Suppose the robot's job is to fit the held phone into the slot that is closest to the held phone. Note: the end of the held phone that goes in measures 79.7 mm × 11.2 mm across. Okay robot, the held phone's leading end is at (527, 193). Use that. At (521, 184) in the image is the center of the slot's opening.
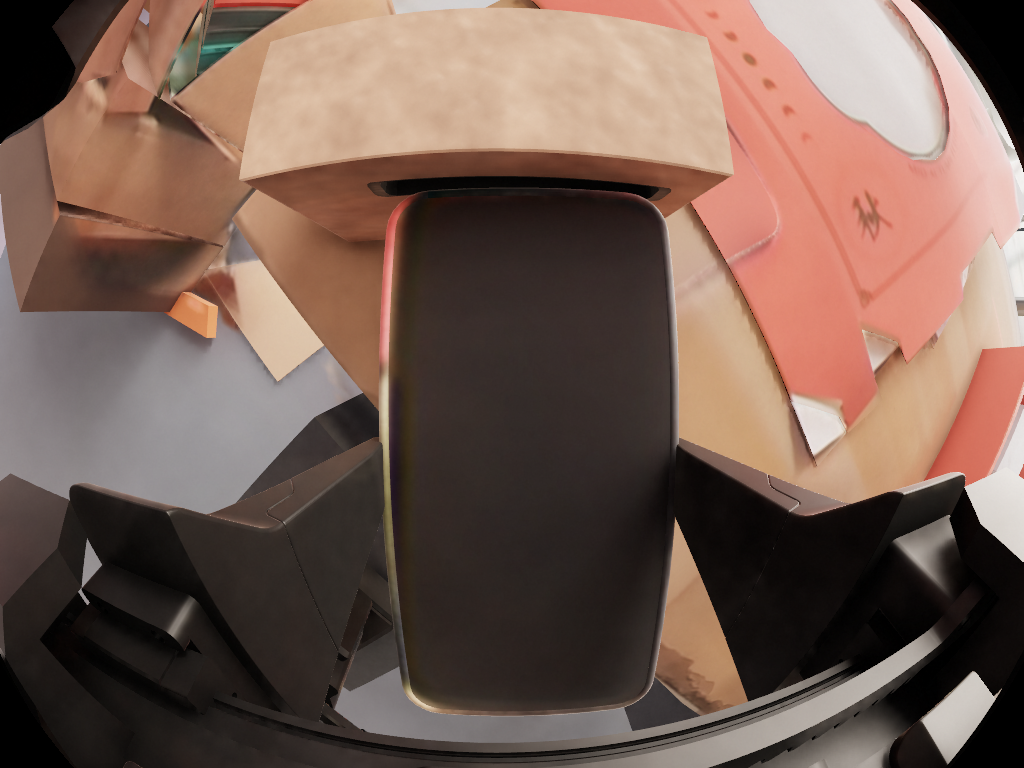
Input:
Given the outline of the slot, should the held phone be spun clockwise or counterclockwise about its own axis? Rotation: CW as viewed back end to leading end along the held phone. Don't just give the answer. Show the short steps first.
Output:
Across its leading end, its midline runs from (413, 197) to (639, 199)
Matched to the slot, that would run from (412, 196) to (638, 200)
So it's rolled about 2° counterclockwise
Final answer: Clockwise

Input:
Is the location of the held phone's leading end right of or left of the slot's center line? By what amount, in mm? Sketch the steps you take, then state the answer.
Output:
Leading end at (527, 193), slot at (521, 184)
Gap along the axis ≈ 2.7 mm
Pushed straight in, it lands at (527, 185)
Its miss has a component of 6.4 px right
Scale that way ≈ 3.47 px/mm
Offset = 6.4 / 3.47 = 1.8 mm
Final answer: 1.8 mm right

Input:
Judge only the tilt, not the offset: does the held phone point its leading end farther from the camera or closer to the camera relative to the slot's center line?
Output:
Farther

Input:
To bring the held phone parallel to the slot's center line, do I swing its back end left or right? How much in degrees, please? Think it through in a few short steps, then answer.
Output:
Leading end at (527, 193)
50 mm back along its center line: (530, 365)
If it were straight, that would be at (528, 365)
The difference has a component of 2.2 px right
At about 3.68 px/mm, that's 2.2 / 3.68 = 0.6 mm
Its back end leans asin(0.6 / 50) = 1° that way, so its leading end points left
Final answer: 1° left
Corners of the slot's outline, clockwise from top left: (377, 182), (662, 187), (647, 200), (388, 196)
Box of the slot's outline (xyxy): [377, 182, 662, 200]
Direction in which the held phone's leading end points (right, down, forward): [-0.01, -1.00, 0.03]
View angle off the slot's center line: 69°
